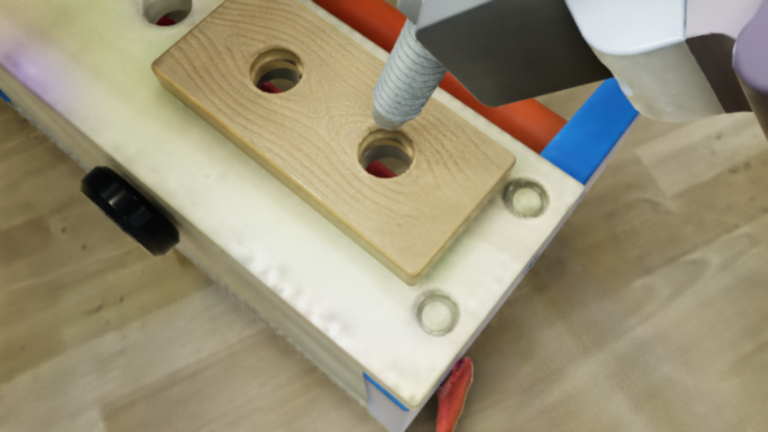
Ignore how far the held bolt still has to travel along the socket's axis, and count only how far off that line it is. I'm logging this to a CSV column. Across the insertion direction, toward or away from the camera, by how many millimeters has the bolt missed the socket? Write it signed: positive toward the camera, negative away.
-4.2

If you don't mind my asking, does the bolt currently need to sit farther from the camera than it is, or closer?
closer

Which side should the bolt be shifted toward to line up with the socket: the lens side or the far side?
the lens side

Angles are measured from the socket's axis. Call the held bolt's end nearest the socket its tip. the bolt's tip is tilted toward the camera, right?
no

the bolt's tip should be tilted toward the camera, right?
yes

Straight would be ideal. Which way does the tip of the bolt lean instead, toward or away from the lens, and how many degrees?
Away from the lens, 3°

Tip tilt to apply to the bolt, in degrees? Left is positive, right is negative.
-14°

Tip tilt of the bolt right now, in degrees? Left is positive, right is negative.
+14°
